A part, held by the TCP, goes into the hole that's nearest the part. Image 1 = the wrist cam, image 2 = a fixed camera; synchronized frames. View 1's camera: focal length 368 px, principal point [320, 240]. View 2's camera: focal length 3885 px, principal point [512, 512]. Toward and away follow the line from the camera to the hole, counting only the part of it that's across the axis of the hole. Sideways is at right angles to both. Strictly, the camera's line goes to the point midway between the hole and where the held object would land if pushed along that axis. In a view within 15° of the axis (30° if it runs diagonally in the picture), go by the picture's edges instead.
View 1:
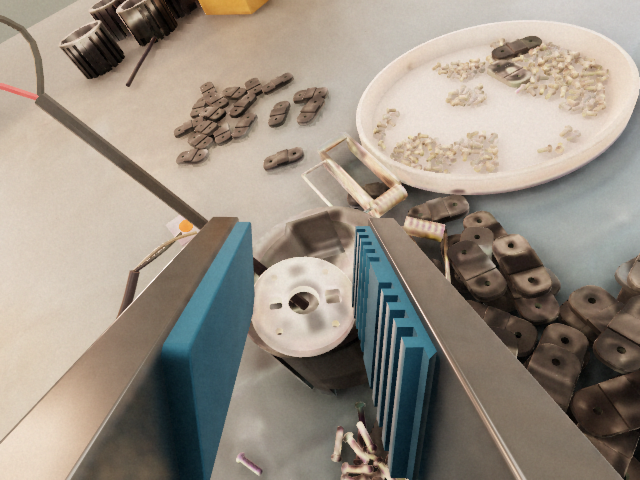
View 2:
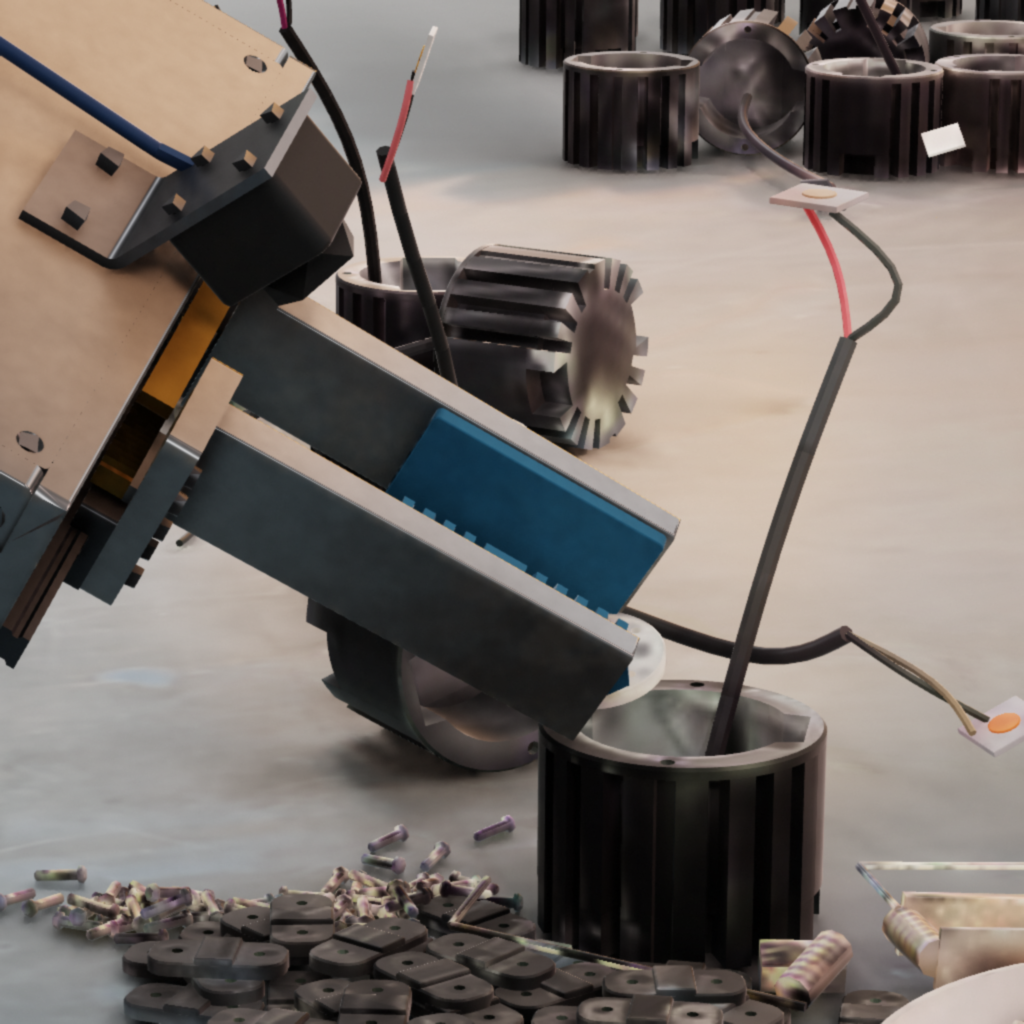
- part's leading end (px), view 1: [303, 305]
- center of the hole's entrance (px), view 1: [312, 271]
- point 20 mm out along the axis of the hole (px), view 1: [286, 230]
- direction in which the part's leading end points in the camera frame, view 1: [-0.03, 0.62, 0.79]
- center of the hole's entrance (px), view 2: [682, 722]
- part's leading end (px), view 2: [593, 665]
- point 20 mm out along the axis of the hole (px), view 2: [684, 613]
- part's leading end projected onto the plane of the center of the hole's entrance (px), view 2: [593, 716]
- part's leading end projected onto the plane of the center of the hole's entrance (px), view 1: [315, 321]
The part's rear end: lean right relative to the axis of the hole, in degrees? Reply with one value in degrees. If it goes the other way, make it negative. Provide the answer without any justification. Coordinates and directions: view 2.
-4
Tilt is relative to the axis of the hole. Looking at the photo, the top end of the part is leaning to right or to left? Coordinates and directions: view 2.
left
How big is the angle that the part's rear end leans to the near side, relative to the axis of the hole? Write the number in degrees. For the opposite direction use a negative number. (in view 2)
19
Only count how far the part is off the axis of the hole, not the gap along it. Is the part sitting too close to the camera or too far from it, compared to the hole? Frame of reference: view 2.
Too far
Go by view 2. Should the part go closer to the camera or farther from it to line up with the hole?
Closer
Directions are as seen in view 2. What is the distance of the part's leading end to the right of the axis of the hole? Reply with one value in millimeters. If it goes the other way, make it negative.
-15.8
